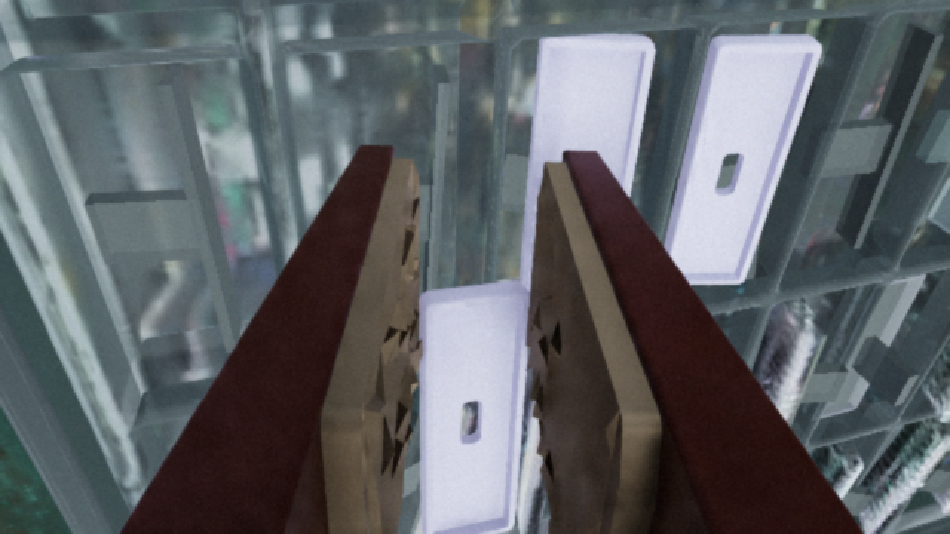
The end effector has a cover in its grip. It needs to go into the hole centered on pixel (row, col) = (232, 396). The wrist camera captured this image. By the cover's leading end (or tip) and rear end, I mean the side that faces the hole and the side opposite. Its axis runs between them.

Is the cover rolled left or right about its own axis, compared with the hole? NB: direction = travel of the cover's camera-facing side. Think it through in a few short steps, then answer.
Across its leading end, its midline runs from x=419, y=422 to x=514, y=406
Matched to the hole, that would run from x=419, y=424 to x=514, y=404
So it's rolled about 3° right
So: Right

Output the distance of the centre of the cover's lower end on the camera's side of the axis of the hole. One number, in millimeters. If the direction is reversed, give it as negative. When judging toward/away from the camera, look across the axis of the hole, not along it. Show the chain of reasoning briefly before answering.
Leading end at x=467, y=414, hole at x=396, y=232
Gap along the axis ≈ 9.9 mm
Pushed straight in, it lands at x=446, y=358
Its miss has a component of 134.9 px away from the camera
Scale that way ≈ 6.17 px/mm
Offset = 134.9 / 6.17 = 21.9 mm
So: -21.9

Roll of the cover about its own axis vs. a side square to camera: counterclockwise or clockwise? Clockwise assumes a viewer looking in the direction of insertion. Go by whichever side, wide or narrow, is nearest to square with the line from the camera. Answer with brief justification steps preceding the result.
Across its leading end, its midline runs from x=419, y=422 to x=514, y=406
Square to the camera, that would run from x=422, y=435 to x=512, y=393
So it's rolled about 20° clockwise
So: Clockwise

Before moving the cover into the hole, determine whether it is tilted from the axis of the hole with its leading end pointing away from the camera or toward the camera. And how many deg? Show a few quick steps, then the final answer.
Leading end at x=467, y=414
10 mm back along its center line: x=492, y=472
If it were straight, that would be at x=494, y=482
The difference has a component of 8.4 px toward the camera
At about 5.23 px/mm, that's 8.4 / 5.23 = 1.6 mm
Its rear end leans asin(1.6 / 10) = 9° that way, so its leading end points away from the camera
So: Away, 9°

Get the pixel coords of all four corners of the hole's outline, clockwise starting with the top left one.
x=270, y=56, x=495, y=41, x=479, y=350, x=318, y=381

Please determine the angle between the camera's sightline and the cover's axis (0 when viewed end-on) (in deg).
42°

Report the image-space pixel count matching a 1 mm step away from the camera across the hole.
7.4
